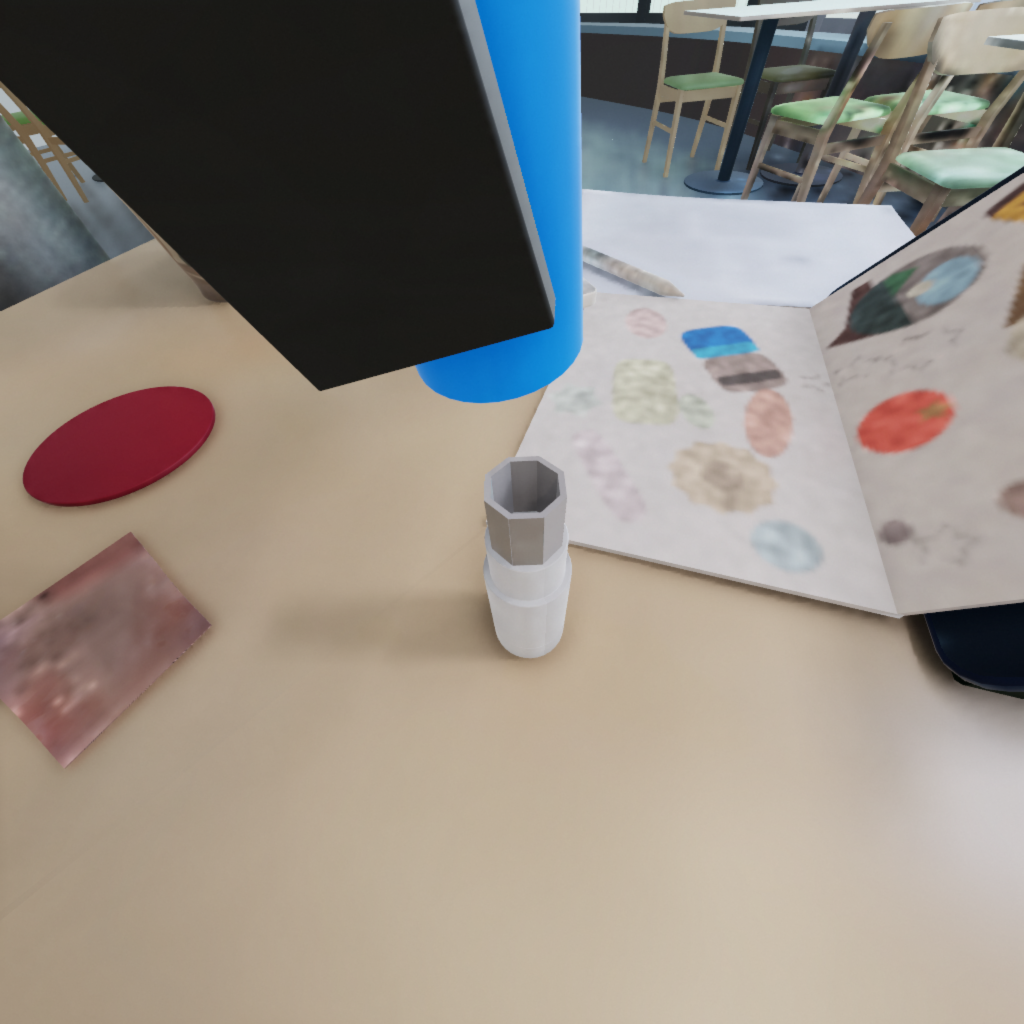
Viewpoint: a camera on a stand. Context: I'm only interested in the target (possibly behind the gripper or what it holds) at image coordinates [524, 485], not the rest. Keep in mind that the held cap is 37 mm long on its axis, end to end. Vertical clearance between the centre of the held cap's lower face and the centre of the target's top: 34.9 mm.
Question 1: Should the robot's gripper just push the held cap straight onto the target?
No. Swing the held cap's upper end 7 deg to the right and 4 deg away from the viewer, pivoting on its lower end. Move the held cap 3 mm to the right and 3 mm away from the viewer. Then push it straight on.
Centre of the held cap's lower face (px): (498, 345)
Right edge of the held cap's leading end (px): (582, 331)
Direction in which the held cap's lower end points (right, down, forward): [0.16, 0.53, 0.83]
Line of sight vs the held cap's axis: 56 deg
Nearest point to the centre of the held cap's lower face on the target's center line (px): (519, 331)
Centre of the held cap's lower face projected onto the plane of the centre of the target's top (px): (510, 498)
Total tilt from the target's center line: 8 deg
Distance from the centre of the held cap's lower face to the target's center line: 5 mm
